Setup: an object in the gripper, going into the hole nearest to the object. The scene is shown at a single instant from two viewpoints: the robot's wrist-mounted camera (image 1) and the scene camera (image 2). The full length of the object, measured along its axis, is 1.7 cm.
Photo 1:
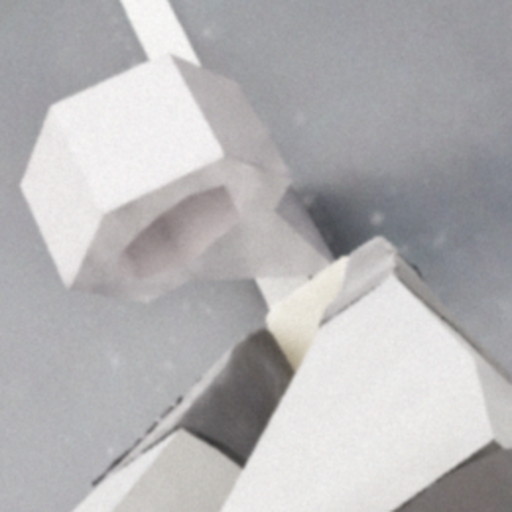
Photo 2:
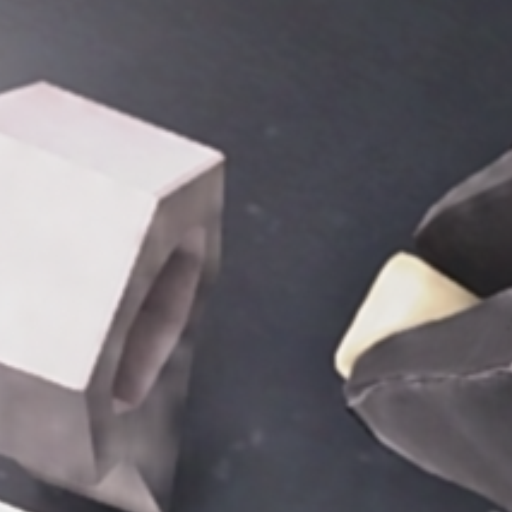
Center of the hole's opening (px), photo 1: (182, 233)
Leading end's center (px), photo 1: (312, 281)
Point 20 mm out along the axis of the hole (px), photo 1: (247, 360)
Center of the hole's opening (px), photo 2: (161, 321)
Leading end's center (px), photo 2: (363, 306)
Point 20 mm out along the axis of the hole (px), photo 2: (365, 398)
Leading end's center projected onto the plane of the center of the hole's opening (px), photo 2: (212, 247)
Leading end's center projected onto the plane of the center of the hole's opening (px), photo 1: (256, 182)

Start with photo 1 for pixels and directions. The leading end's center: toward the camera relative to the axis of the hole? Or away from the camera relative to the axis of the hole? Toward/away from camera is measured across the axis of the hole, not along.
Toward

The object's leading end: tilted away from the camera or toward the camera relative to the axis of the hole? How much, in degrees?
13 degrees toward

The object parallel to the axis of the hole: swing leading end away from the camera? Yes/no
Yes

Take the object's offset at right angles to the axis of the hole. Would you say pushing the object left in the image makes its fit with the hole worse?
No

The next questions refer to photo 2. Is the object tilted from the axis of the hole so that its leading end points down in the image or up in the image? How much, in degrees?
10 degrees up

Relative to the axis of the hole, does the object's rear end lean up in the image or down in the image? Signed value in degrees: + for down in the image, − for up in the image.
10

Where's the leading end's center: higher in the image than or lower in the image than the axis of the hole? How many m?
0.0083 m higher

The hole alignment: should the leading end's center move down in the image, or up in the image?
Down
